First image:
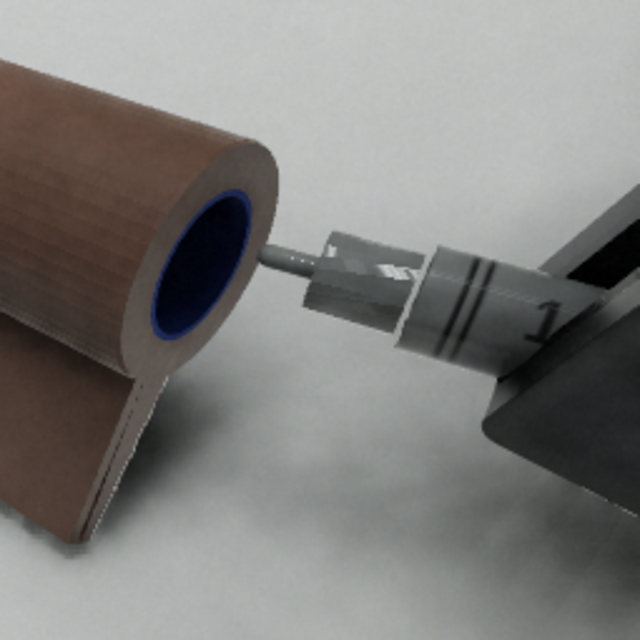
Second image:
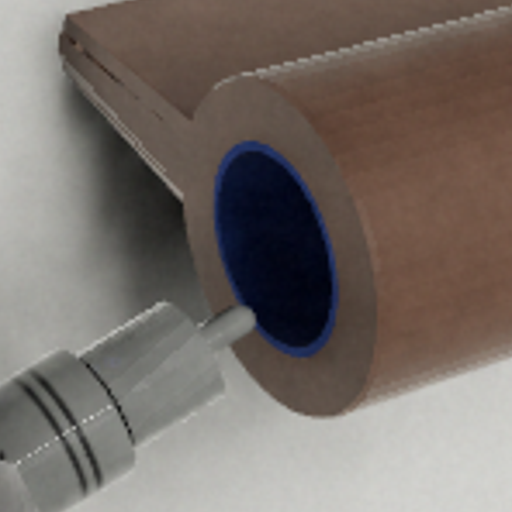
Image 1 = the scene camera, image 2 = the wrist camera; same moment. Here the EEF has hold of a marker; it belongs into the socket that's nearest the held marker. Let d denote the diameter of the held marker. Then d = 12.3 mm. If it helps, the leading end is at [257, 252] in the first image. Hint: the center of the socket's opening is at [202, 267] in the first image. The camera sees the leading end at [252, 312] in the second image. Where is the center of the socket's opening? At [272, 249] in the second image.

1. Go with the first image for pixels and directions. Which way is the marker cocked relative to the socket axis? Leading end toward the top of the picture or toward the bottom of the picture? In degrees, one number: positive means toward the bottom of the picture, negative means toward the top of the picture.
6

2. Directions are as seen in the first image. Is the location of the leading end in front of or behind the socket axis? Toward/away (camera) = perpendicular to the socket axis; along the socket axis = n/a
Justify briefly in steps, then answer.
The first image: leading end at [257, 252], socket at [202, 267]
The second image: leading end at [252, 312], socket at [272, 249]
Let g be the gap along the axis, d the offset away from the first image's camera, and s the offset downward in the first image
s ≈ -4.0 mm
In the first image it looks 4.6 mm out along the axis: 0.92 g + 0.38 d + 0.01 s = 4.6
In the second image it looks 4.7 mm across the axis (down is positive): 0.6 d - 0.8 s = 4.7
Solving: g = 4.0 mm, d = 2.5 mm
=> Behind

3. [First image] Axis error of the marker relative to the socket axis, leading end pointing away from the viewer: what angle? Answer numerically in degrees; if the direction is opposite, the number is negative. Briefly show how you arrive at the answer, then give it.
If it were straight, the marker would be seen about 69° from end-on
It's seen about 84° from end-on
Its back end leans 84 - 69 = 15° away from the viewer, so its leading end points toward the viewer
=> -15

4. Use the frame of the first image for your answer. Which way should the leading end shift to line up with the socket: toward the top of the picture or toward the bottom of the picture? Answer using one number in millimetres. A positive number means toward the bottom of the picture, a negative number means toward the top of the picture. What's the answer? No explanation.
4.0
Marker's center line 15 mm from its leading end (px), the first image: [399, 292]
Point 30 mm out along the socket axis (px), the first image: [473, 380]
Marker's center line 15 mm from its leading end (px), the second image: [111, 399]
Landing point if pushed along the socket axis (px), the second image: [290, 300]
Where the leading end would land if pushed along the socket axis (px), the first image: [226, 240]

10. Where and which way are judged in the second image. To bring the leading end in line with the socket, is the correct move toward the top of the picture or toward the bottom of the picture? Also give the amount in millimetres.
4.8 mm up

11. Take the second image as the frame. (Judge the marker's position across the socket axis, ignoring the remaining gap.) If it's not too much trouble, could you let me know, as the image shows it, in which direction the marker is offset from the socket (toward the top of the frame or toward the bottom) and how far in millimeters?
Toward the bottom of the frame, 4.8 mm
